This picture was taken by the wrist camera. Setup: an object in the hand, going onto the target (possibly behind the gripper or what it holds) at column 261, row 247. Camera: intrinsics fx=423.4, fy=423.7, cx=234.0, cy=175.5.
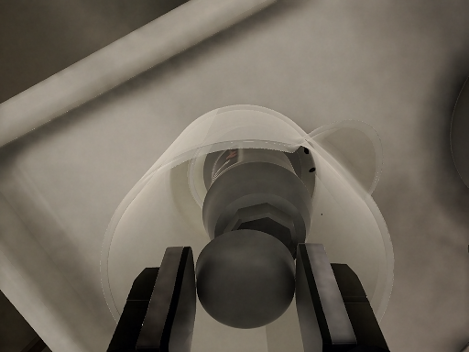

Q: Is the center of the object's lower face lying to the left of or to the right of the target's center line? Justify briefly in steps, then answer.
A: Leading end at (245, 272), target at (261, 247)
Gap along the axis ≈ 6.5 mm
Pushed straight on, it lands at (244, 261)
Its miss has a component of 18.1 px to the left
Scale that way ≈ 3.23 px/mm
Offset = 18.1 / 3.23 = 5.6 mm
So: left
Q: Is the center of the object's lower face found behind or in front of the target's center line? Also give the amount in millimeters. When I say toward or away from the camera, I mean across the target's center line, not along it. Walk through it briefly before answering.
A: Leading end at (245, 272), target at (261, 247)
Gap along the axis ≈ 6.5 mm
Pushed straight on, it lands at (244, 261)
Its miss has a component of 12.2 px away from the viewer
Scale that way ≈ 2.82 px/mm
Offset = 12.2 / 2.82 = 4.3 mm
So: 4.3 mm behind
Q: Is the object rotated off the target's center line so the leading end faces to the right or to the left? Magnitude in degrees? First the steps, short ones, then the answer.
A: Leading end at (245, 272)
10 mm back along its center line: (245, 294)
If it were straight, that would be at (246, 293)
The difference has a component of 0.7 px to the left
At about 3.63 px/mm, that's 0.7 / 3.63 = 0.2 mm
Its back end leans asin(0.2 / 10) = 1° that way, so its leading end points to the right
So: 1° right
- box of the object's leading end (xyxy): [195, 229, 295, 312]
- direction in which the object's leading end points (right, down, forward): [0.01, -0.39, 0.92]
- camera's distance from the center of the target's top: 13.3 cm
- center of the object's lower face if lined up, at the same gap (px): (263, 258)
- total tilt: 3°
